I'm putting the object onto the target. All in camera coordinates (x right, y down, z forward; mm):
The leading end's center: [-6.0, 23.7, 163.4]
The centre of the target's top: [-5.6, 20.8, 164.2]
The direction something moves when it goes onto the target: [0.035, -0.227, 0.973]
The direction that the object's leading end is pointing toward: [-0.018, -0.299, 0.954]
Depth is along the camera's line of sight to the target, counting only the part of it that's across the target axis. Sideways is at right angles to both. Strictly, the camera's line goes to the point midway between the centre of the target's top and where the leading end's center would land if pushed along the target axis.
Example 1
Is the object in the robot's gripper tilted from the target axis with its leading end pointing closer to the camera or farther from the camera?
closer

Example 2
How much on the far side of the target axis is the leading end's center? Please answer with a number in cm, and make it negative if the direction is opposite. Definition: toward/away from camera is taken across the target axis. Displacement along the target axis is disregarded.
+0.27

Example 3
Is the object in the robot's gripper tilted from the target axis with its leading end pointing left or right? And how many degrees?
left, 4°
